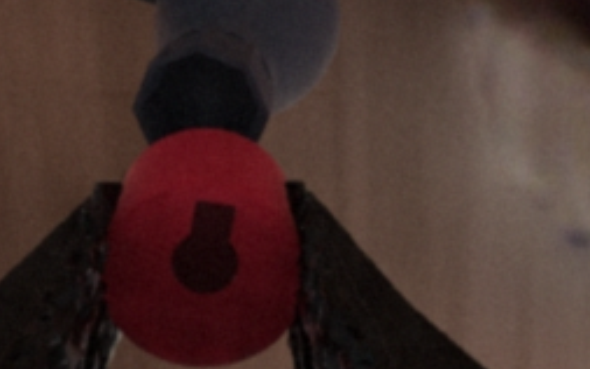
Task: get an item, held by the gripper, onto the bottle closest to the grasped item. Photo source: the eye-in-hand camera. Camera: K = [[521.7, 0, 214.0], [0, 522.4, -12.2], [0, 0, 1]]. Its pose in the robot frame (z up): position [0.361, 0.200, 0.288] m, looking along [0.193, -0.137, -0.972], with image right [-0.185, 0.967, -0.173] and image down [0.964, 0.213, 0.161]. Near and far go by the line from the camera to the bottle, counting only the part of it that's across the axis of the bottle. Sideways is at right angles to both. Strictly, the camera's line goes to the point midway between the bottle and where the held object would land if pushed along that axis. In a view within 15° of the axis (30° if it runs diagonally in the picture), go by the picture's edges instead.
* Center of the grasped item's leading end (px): x=205, y=206
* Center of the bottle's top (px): x=199, y=112
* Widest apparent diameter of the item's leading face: 172 px
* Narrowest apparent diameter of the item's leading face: 154 px
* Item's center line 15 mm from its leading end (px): x=202, y=263
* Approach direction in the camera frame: [0.17, -0.16, 0.97]
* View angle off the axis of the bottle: 25°
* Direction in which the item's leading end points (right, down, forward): [0.02, -0.19, 0.98]
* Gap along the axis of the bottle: 4.6 mm
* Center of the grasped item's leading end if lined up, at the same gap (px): x=194, y=122
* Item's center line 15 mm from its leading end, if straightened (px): x=188, y=260
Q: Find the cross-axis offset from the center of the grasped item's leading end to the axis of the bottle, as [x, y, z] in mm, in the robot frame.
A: [-15.7, -5.2, 0.0]
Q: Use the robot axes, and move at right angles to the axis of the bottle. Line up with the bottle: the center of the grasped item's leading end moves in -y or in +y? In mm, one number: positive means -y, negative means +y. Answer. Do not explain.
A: 5.2
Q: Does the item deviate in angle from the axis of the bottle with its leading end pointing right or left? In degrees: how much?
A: Left, 9°
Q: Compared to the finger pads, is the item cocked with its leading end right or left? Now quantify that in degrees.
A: 0°
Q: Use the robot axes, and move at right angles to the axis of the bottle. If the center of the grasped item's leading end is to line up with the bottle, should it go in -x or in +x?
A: -x
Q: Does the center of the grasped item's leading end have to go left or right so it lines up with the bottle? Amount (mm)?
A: Left, 7.8 mm
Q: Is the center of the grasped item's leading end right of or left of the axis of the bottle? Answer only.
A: Right
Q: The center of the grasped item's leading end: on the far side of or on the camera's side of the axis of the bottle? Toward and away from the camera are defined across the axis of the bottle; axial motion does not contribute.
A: Far side
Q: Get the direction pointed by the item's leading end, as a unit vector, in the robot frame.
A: [0.01, -0.16, -0.99]
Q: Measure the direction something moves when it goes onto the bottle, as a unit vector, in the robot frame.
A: [0.00, 0.00, -1.00]
